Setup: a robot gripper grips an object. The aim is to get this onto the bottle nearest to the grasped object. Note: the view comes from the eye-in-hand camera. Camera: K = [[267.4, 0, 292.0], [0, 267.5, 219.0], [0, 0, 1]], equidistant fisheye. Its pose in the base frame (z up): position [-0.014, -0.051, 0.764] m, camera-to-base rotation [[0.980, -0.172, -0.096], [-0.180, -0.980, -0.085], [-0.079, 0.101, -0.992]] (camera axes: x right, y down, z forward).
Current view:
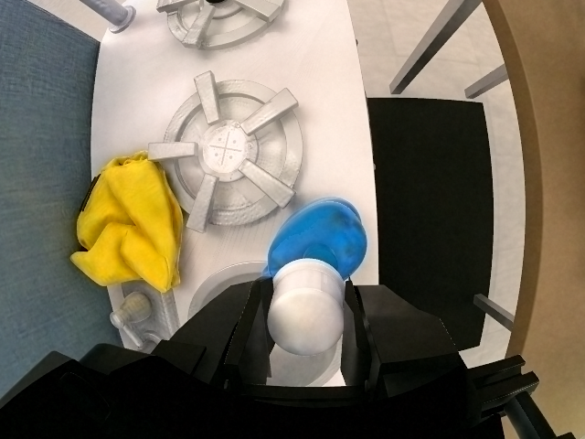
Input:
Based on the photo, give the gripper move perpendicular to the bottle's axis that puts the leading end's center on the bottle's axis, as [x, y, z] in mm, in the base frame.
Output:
[4.9, 1.7, 0.0]
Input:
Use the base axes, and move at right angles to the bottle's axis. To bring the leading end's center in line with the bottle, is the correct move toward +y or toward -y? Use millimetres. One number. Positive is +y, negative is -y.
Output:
+1.7
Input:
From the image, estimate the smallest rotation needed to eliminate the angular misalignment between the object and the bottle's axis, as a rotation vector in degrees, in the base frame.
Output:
[2, 0, 0]
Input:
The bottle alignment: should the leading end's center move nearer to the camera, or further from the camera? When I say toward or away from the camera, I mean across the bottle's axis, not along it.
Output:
nearer
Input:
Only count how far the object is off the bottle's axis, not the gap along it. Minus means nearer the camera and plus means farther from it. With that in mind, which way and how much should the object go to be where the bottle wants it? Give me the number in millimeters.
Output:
-2.5 mm
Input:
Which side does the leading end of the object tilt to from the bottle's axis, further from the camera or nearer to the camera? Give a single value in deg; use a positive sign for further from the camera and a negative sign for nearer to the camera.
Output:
+2
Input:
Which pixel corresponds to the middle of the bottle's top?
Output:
[320, 266]
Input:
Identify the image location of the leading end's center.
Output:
[307, 294]
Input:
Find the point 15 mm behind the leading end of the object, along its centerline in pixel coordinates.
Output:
[306, 312]
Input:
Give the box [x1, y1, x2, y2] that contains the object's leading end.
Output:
[270, 258, 345, 328]
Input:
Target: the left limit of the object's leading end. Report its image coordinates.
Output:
[270, 294]
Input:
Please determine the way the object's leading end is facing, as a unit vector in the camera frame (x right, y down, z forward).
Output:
[0.08, -0.06, 0.99]
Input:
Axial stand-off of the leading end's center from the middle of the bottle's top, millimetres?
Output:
25.6 mm
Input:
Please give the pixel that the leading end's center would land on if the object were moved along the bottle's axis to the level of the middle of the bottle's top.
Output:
[309, 272]
